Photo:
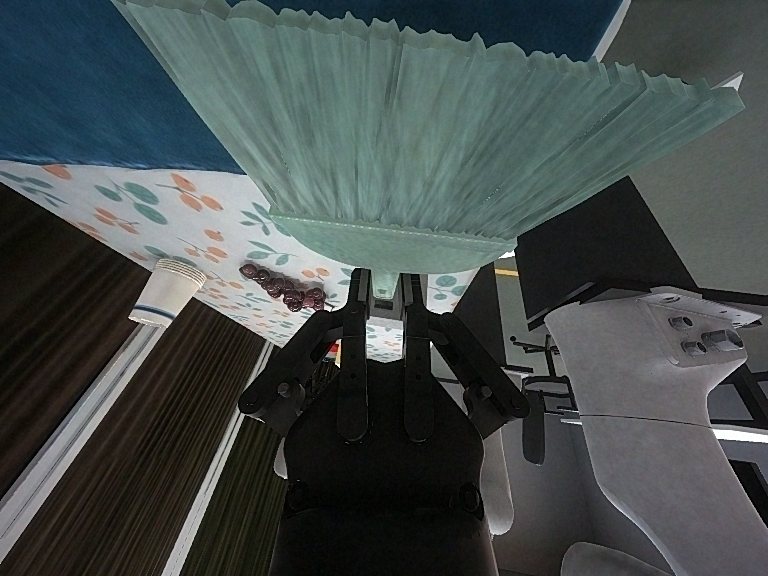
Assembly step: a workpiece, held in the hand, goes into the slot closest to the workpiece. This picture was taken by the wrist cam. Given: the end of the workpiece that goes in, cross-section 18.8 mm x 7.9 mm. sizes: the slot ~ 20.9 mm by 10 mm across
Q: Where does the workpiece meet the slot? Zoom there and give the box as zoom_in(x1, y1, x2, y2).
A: zoom_in(310, 240, 410, 340)
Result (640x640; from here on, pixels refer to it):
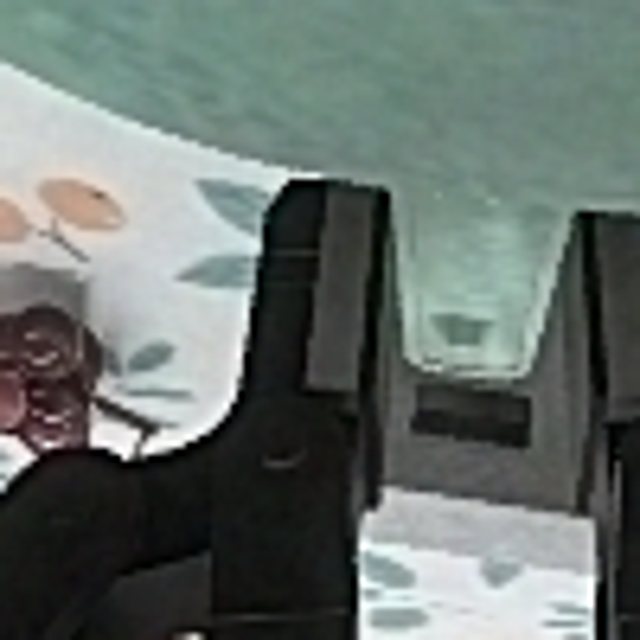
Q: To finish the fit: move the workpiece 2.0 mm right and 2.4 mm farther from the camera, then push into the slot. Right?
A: No. Swing the workpiece's tail end 11° farther from the camera, pivoting on its leading end. Turn it 2° clockwise, as seen from its tail end. Then make that move, and push it straight in.
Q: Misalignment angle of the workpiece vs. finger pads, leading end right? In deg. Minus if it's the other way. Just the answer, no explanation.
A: -2
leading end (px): (469, 352)
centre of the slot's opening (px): (471, 413)
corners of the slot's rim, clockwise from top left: (415, 378), (534, 397), (528, 449), (406, 430)
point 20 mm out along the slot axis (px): (480, 362)
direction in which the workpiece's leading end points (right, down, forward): [-0.05, 0.29, 0.95]
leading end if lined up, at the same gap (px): (483, 340)
